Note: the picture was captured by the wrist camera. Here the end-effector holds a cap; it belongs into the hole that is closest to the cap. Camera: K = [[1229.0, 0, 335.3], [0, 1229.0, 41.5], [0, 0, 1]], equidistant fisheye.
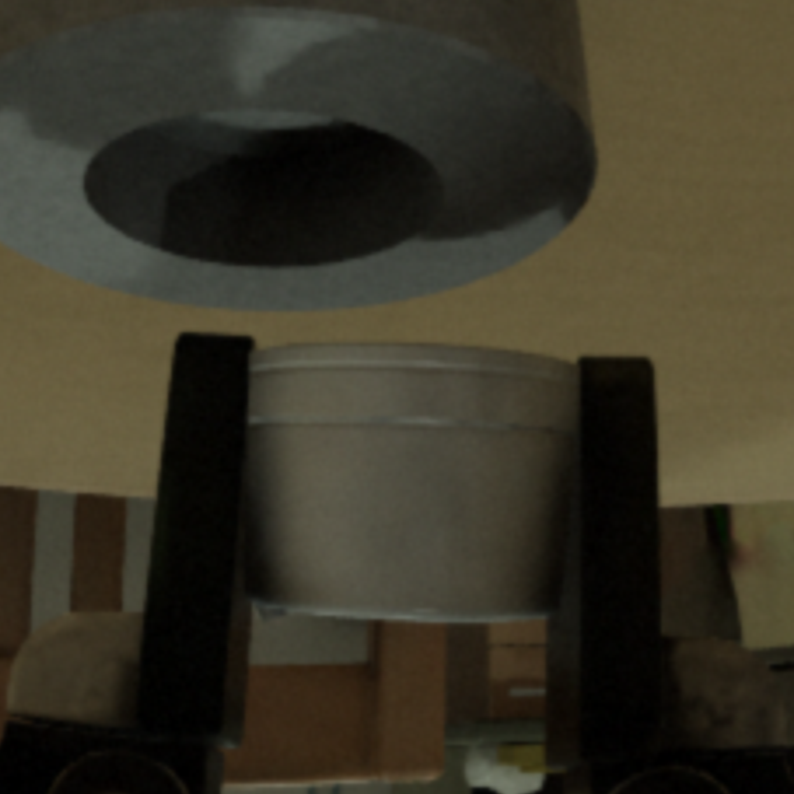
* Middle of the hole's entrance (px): x=263, y=199
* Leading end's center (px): x=413, y=368
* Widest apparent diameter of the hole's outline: 361 px
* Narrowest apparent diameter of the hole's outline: 156 px
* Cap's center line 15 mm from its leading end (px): x=405, y=524
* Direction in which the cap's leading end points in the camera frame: [0.06, -0.92, 0.39]
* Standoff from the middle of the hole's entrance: 17 mm
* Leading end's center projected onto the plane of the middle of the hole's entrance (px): x=409, y=209
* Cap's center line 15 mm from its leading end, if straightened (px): x=416, y=521

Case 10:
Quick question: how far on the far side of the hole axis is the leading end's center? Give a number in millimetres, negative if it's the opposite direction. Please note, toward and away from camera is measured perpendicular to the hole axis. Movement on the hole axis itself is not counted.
+2

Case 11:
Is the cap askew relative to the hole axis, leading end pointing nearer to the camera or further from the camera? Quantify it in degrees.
Nearer, 10°

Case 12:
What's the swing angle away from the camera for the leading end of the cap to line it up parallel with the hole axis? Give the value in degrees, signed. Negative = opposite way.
+10

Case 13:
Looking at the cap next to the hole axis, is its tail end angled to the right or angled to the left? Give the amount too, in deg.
Left, 3°

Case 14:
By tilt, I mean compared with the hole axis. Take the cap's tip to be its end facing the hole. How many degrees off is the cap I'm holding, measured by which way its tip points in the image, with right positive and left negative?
3°
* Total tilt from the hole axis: 10°
